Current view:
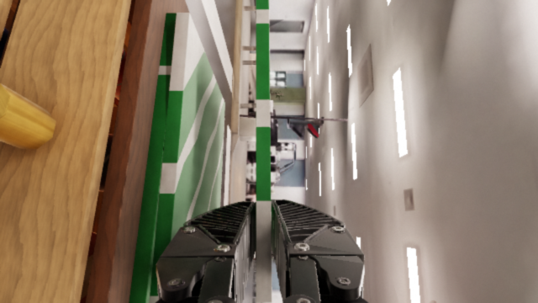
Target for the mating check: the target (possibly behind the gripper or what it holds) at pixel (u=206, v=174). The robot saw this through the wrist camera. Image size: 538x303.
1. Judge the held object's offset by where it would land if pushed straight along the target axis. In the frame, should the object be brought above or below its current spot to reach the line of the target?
Below
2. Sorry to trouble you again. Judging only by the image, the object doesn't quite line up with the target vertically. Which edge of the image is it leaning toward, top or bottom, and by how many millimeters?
Top, 12 mm
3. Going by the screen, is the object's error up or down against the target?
The error is up on the screen.
